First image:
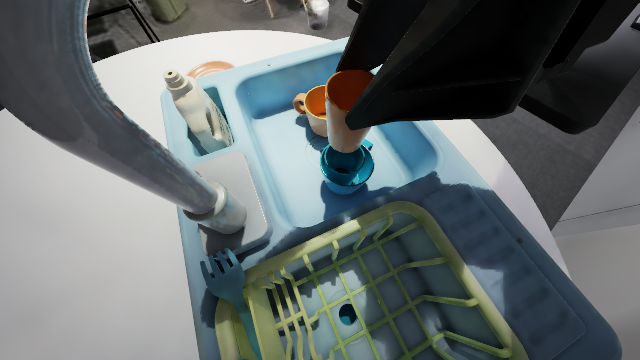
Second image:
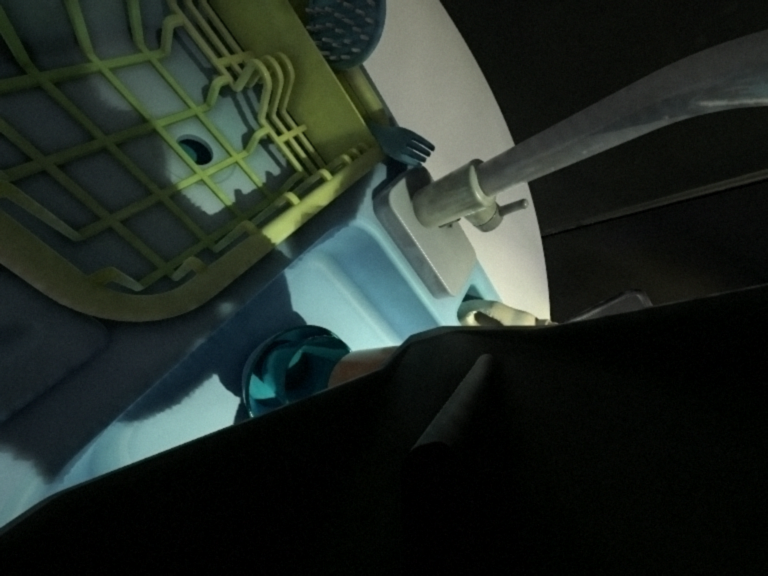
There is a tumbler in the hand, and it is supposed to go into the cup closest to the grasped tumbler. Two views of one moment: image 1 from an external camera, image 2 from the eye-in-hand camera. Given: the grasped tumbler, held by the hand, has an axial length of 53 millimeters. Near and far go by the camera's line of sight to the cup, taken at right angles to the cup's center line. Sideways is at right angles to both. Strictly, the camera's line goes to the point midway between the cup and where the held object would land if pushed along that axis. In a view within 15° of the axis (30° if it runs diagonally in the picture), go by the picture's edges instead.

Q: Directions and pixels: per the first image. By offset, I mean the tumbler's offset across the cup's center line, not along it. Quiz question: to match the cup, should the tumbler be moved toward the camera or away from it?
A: Toward it

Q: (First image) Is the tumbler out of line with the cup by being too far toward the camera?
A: No

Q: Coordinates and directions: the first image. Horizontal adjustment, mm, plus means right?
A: 3.3 mm

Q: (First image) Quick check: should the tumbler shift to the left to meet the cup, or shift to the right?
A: It should shift to the right.
